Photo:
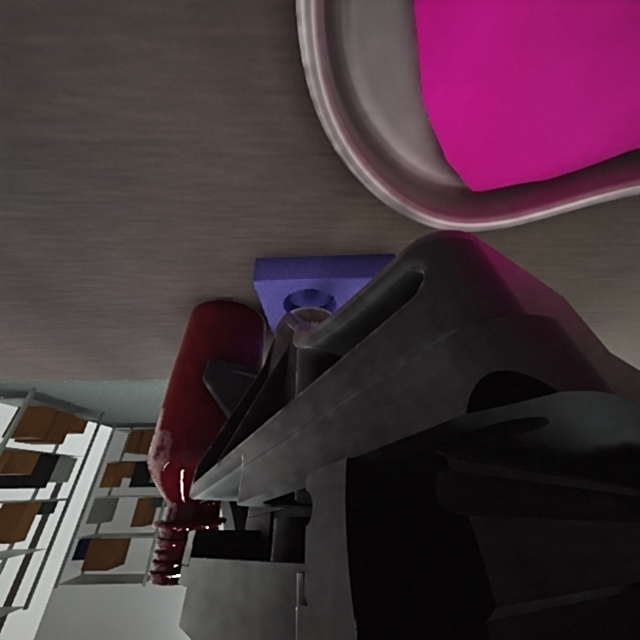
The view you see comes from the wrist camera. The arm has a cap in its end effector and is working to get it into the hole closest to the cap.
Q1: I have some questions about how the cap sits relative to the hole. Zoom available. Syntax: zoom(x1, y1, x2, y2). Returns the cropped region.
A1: zoom(260, 260, 360, 360)
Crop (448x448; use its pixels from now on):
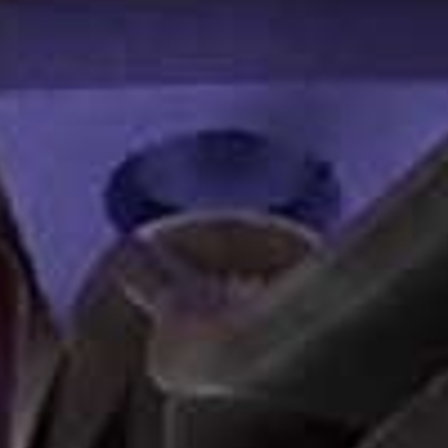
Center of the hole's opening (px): (223,205)
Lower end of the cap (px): (223,290)
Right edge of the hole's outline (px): (343,206)
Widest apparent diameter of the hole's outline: 240 px
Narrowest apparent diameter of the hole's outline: 137 px
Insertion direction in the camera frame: [-0.01, -0.85, 0.53]
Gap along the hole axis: 13.1 mm
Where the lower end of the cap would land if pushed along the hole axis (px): (223,202)
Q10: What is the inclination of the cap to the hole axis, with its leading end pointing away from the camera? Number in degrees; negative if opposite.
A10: 8
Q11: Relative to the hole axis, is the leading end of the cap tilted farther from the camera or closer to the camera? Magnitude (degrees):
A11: 8° farther
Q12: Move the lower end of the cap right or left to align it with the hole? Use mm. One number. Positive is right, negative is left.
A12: 0.0
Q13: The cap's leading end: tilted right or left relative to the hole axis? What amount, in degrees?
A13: 1° left
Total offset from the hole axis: 0.6 mm
